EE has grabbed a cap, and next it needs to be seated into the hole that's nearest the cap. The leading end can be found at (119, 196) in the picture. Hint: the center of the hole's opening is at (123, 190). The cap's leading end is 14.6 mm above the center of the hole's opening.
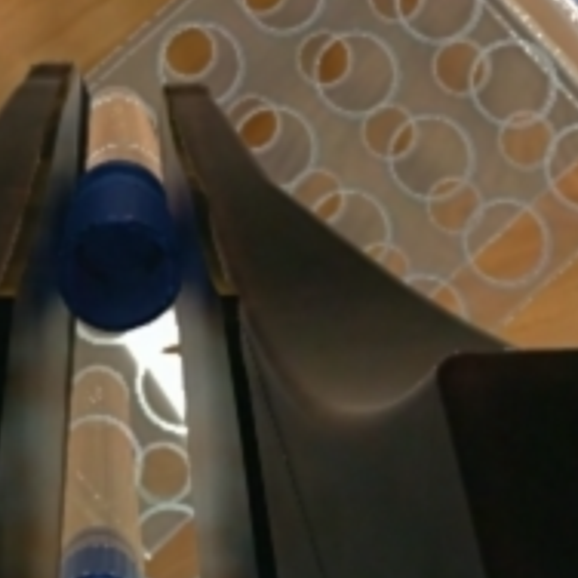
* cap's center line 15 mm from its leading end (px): (118, 268)
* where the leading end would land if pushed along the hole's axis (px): (118, 172)
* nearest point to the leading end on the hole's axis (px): (124, 216)
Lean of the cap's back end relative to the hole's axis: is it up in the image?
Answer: no
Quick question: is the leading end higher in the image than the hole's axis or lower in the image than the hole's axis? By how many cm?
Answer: higher, 0.23 cm
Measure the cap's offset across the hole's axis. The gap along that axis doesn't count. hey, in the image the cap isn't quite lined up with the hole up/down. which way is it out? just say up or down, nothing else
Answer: up
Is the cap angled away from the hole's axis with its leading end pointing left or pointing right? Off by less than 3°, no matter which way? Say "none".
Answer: none
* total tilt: 16°
